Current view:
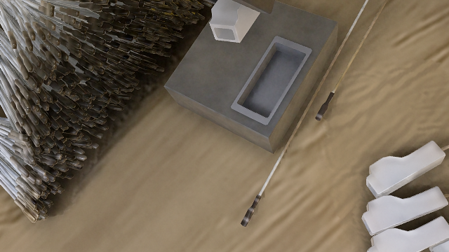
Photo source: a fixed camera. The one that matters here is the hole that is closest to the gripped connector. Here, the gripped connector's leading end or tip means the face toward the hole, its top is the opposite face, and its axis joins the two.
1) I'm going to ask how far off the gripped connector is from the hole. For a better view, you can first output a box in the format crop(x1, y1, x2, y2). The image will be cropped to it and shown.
crop(170, 0, 360, 190)
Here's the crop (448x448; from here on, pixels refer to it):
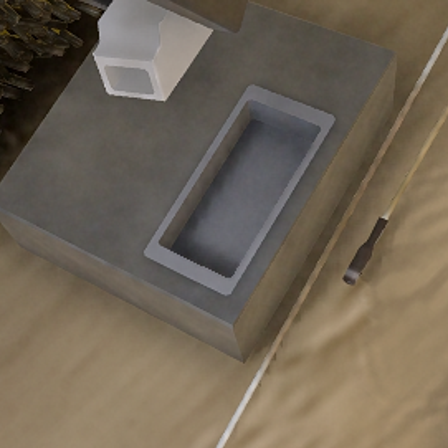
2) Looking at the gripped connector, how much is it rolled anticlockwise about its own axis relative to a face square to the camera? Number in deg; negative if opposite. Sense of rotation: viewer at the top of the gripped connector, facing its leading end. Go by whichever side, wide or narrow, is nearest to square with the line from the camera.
-35
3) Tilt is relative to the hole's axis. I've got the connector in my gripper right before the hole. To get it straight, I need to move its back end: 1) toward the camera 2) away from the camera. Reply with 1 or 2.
1
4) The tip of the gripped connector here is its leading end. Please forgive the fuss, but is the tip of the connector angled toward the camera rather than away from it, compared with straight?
Yes
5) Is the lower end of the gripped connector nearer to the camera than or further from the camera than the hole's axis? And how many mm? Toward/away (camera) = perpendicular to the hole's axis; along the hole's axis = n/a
Further, 11.8 mm
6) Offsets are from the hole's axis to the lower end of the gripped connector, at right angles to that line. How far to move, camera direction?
11.8 mm toward the camera.
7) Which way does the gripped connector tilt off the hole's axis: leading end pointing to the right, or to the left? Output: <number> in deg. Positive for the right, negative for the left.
0
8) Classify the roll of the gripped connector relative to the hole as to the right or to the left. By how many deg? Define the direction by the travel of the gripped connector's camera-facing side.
Right, 8 degrees
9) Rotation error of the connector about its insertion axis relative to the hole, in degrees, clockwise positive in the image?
-8
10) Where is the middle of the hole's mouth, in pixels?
(239, 185)
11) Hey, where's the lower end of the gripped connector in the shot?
(177, 40)
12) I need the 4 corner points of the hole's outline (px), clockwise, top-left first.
(248, 98), (322, 127), (230, 279), (156, 243)
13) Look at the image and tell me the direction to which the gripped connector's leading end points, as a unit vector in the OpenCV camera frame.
[0.27, 0.62, 0.74]
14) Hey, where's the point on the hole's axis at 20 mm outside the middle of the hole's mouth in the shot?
(225, 120)
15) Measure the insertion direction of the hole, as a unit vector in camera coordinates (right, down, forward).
[0.22, 0.36, 0.91]
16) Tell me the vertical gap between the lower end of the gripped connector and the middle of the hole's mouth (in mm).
25.7 mm
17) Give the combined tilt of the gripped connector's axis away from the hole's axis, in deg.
18 degrees
